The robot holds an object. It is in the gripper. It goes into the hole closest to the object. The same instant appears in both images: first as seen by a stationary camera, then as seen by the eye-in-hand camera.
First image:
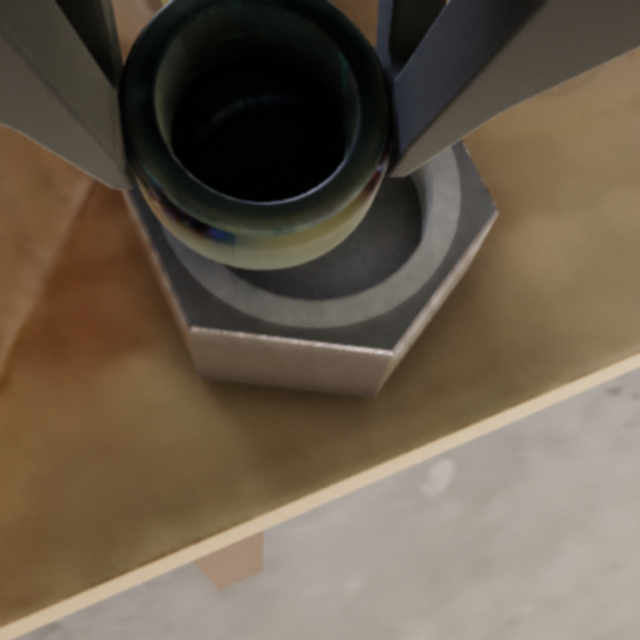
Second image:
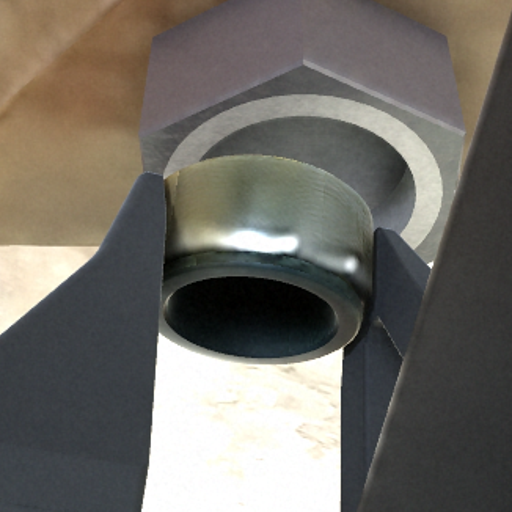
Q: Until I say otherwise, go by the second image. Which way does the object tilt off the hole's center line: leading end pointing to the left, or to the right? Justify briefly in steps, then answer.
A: Leading end at (260, 217)
10 mm back along its center line: (255, 272)
If it were straight, that would be at (260, 266)
The difference has a component of 4.9 px to the left
At about 6.62 px/mm, that's 4.9 / 6.62 = 0.7 mm
Its tail end leans asin(0.7 / 10) = 4° that way, so its leading end points to the right
So: right
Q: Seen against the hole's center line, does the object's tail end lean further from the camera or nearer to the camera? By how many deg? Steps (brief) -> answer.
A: If it were straight, the object would be seen about 47° from end-on
It's seen about 58° from end-on
Its tail end leans 58 - 47 = 11° further from the camera, so its leading end points nearer to the camera
So: 11° further
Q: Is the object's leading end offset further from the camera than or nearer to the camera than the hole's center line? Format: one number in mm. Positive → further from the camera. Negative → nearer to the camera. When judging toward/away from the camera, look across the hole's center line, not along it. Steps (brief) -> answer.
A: The second image: leading end at (260, 217), hole at (301, 201)
The first image: leading end at (259, 148), hole at (310, 182)
Let g be the gap along the axis, d the offset away from the second image's camera, and s the offset to the right in the second image
s ≈ -6.6 mm
In the second image it looks 2.3 mm out along the axis: 0.72 g + 0.69 d + 0.02 s = 2.3
In the first image it looks 3.6 mm out along the axis: 0.46 g - 0.77 d + 0.44 s = 3.6
Solving: g = 7.3 mm, d = -4.1 mm
So: -4.1
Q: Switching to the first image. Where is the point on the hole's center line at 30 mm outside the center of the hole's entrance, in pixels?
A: (323, 63)
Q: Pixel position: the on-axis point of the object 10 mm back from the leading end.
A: (259, 123)
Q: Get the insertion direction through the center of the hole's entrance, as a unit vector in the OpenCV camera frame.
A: [-0.17, 0.22, 0.96]
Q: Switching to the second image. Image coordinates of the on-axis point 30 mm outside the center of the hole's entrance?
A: (305, 352)
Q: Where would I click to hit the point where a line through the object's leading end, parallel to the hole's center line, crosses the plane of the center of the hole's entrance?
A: (261, 184)
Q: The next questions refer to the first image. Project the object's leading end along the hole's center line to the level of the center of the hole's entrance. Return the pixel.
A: (259, 173)
